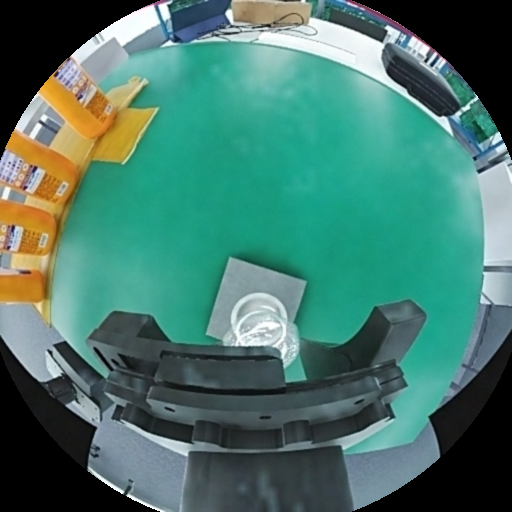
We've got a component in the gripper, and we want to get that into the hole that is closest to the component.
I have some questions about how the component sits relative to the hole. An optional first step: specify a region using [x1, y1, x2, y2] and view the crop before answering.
[210, 260, 310, 360]
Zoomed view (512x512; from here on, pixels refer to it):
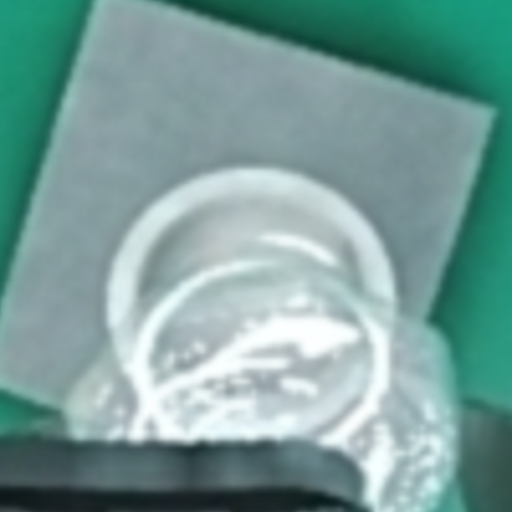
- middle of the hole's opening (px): [251, 310]
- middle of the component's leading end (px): [259, 328]
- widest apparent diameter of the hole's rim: 243 px
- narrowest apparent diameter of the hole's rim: 229 px
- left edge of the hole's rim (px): [130, 314]
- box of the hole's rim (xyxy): [130, 191, 372, 422]
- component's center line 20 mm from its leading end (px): [263, 388]
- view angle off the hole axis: 15°
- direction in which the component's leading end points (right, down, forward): [-0.02, -0.21, 0.98]
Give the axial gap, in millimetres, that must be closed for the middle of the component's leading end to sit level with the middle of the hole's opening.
Unclear when looking along the axis: probably 0 to 19 mm. A side view would settle it.
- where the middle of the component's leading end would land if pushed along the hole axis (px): [258, 320]
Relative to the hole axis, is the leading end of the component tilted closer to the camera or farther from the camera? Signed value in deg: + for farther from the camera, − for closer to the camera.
-17
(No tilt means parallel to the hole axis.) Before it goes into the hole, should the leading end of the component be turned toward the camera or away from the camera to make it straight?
away
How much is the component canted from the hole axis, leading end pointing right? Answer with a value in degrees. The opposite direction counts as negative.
-1
